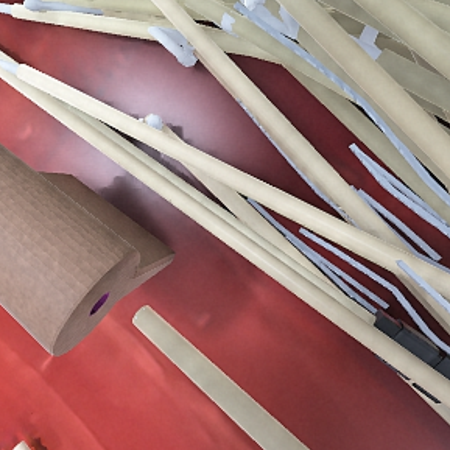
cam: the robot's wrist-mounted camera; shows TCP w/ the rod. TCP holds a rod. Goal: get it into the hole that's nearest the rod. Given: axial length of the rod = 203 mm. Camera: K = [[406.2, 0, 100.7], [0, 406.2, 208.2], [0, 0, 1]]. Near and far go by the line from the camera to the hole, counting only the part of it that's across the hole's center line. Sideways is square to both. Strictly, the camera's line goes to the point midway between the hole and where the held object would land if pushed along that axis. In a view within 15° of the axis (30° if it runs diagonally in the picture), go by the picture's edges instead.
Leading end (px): [140, 314]
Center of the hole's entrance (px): [99, 304]
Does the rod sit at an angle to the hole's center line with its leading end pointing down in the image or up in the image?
Up
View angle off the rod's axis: 68°
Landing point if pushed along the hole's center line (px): [110, 288]
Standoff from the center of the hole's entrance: 9 mm
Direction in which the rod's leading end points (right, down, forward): [-0.64, -0.50, 0.58]
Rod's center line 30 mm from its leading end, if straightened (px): [265, 420]
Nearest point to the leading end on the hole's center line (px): [129, 330]
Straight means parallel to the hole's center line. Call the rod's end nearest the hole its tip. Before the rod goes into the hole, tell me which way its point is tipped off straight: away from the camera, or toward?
Away
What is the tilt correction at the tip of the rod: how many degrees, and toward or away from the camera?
15° toward the camera
